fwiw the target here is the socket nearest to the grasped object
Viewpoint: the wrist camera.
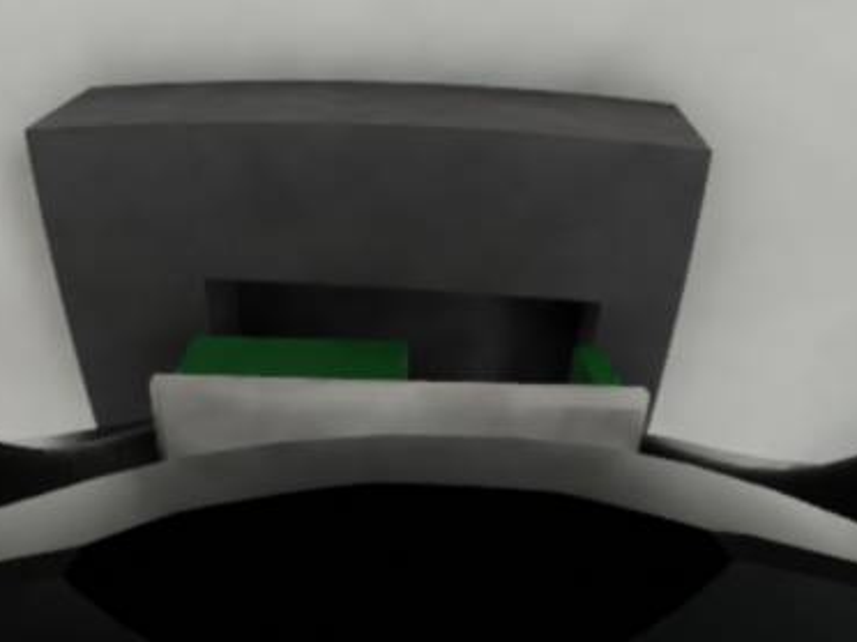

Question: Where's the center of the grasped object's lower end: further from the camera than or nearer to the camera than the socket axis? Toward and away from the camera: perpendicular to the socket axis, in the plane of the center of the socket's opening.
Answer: further

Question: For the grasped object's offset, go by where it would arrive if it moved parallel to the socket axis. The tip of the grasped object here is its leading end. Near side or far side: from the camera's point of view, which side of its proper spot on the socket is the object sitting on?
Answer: Far side

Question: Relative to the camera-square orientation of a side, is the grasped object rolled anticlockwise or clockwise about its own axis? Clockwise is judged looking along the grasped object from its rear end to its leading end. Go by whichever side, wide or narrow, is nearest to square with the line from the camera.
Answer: clockwise

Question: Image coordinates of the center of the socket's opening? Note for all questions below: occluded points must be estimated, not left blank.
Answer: (396, 415)

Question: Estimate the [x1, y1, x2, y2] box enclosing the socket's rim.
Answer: [203, 278, 601, 525]

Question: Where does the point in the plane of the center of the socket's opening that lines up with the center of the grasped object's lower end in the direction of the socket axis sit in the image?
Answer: (400, 433)

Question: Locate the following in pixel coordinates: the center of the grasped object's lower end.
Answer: (393, 478)

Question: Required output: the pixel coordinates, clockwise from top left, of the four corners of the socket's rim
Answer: (203, 278), (601, 302), (556, 525), (239, 499)

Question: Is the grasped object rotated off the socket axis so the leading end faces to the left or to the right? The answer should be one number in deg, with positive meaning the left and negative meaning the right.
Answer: 5.1

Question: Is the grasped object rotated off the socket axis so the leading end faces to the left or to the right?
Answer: left

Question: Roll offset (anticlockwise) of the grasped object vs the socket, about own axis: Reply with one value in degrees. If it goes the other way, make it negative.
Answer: -0.9

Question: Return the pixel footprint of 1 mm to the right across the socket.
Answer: 6.2

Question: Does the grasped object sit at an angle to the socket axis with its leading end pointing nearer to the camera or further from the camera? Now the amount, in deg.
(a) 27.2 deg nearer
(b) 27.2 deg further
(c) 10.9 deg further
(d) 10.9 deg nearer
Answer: c

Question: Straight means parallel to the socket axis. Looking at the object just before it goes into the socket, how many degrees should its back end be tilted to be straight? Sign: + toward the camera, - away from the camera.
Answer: -10.9°

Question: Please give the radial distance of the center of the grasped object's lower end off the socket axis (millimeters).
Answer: 4
